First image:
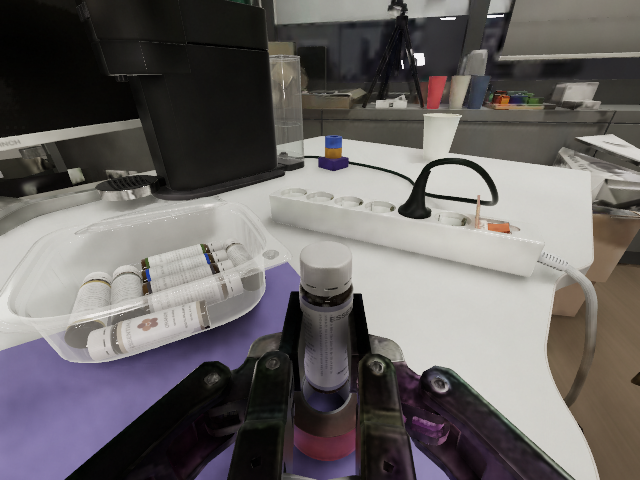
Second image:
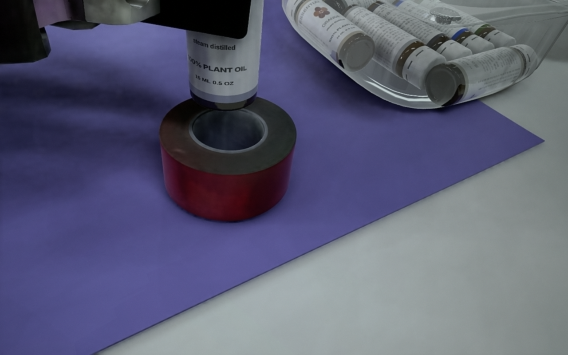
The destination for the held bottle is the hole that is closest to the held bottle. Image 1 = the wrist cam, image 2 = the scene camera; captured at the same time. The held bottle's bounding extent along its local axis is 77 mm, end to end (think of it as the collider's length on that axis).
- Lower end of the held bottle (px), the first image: (327, 374)
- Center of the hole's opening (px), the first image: (326, 387)
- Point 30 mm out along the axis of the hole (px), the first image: (326, 352)
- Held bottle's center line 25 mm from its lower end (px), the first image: (326, 342)
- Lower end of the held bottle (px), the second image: (223, 94)
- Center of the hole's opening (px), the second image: (228, 128)
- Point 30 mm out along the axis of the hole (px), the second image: (229, 54)
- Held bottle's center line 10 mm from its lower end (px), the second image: (223, 69)
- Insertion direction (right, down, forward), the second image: [-0.10, 0.73, 0.68]
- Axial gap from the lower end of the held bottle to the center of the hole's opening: 1.4 cm
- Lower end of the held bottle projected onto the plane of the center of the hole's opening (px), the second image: (223, 128)
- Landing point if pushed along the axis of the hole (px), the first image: (326, 390)
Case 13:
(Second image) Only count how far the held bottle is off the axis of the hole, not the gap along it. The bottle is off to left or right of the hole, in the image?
Left
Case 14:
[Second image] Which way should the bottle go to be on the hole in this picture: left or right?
right
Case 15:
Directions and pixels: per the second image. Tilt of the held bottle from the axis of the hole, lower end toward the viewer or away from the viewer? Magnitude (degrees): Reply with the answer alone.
Toward, 1°
